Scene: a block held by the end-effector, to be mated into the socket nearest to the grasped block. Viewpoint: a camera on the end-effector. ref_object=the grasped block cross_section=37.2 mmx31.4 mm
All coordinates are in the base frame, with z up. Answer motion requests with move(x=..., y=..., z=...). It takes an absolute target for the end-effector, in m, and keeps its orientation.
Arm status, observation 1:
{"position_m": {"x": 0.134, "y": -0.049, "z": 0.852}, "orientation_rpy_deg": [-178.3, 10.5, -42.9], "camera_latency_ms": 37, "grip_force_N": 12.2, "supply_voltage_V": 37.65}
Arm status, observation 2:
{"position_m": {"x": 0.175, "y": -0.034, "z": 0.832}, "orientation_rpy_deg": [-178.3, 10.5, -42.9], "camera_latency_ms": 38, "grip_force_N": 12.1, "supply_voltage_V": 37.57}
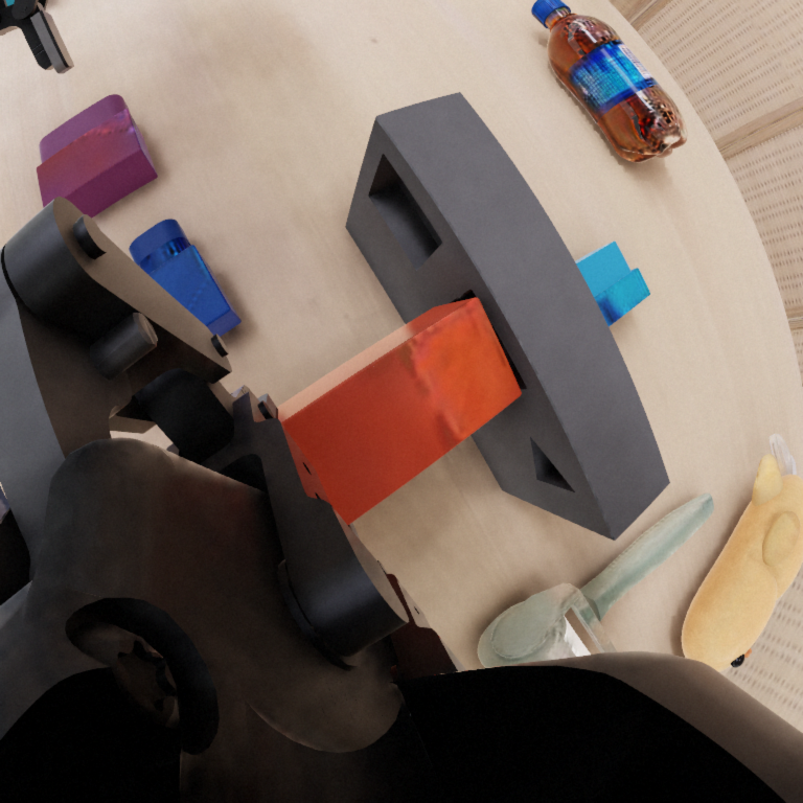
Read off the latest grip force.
12.1 N
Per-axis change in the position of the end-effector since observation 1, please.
{"x": 0.041, "y": 0.015, "z": -0.020}
